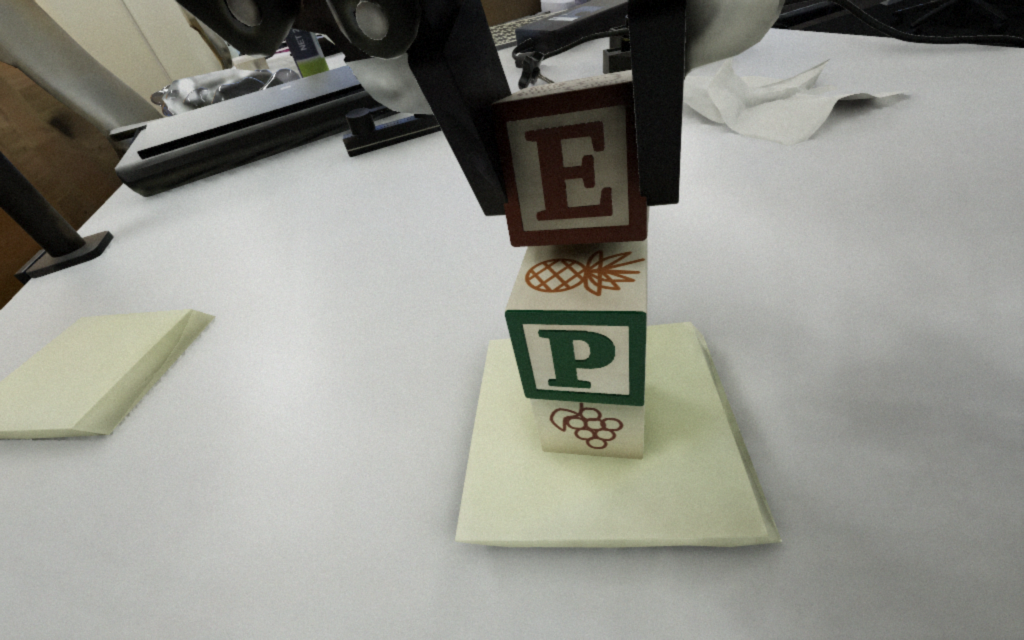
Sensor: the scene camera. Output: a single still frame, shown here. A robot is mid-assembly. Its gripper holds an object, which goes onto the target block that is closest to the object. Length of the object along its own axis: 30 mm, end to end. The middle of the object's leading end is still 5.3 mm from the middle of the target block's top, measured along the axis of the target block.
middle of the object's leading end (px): x=585, y=220
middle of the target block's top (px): x=579, y=270
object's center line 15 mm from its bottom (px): x=579, y=156
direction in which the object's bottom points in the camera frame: [0.17, 0.84, 0.51]
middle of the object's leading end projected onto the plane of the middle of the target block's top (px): x=586, y=239
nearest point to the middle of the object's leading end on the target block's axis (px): x=578, y=250
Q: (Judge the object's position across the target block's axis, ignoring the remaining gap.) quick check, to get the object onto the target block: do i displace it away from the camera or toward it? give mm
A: toward the camera, 13.1 mm
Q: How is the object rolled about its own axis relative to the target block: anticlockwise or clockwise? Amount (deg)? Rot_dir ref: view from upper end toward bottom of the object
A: 1° clockwise
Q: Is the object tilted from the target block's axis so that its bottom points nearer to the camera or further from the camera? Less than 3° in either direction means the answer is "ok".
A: nearer
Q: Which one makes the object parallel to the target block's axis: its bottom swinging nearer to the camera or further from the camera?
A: further
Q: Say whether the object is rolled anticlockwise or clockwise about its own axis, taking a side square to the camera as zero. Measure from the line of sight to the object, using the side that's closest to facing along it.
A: clockwise
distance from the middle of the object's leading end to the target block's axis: 13.3 mm
